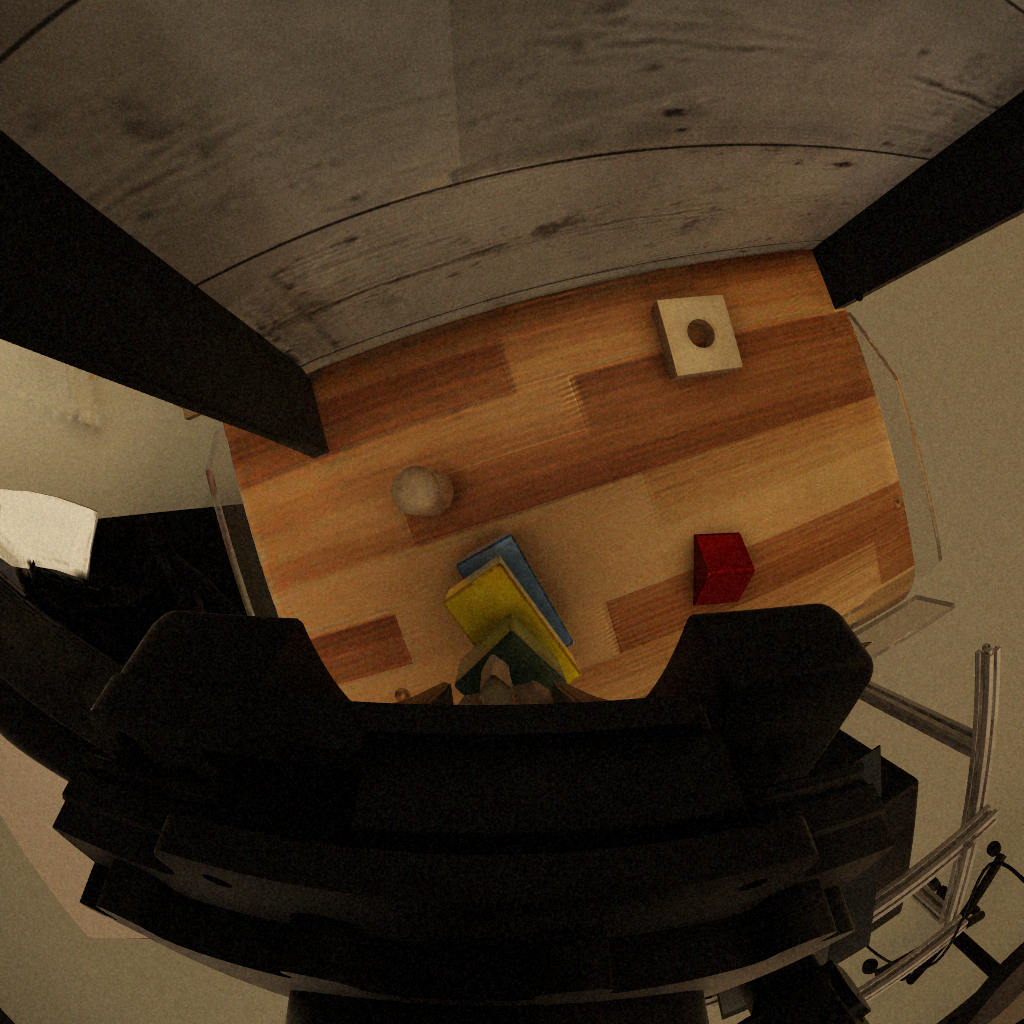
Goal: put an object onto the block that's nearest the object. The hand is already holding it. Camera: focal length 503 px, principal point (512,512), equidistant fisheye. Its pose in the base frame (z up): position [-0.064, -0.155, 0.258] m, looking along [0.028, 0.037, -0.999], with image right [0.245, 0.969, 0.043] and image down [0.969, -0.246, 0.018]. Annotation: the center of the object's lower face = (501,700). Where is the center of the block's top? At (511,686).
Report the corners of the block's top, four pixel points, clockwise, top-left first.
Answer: (452,686), (511,630), (569,683), (511,737)
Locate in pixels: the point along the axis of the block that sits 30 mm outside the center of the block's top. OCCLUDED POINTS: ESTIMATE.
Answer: (515,721)
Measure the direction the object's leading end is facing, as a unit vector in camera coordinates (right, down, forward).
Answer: [-0.03, 0.04, 1.00]
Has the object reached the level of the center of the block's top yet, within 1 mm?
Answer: no
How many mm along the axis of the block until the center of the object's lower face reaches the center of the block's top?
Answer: 6.9 mm
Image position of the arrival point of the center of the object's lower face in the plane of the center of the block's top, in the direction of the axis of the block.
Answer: (501,693)
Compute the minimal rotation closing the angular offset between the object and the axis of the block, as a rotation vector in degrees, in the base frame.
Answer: [0, 3, 0]
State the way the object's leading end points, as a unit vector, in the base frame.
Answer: [0.06, 0.00, -1.00]
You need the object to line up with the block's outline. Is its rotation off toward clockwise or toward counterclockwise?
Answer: It's off toward counterclockwise.
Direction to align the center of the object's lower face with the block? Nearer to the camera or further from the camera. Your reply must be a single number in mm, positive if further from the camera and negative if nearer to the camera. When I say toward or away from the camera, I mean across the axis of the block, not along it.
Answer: -2.3
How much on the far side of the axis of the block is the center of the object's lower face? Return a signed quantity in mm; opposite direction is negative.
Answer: 2.3
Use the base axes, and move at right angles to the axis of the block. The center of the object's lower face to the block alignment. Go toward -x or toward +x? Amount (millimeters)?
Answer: -x, 1.7 mm
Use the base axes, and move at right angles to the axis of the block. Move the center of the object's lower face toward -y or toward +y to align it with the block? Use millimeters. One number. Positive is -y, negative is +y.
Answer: -4.1
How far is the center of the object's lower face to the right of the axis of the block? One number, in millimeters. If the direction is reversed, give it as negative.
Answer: -3.8
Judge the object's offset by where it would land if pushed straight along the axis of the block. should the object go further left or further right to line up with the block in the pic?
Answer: further right
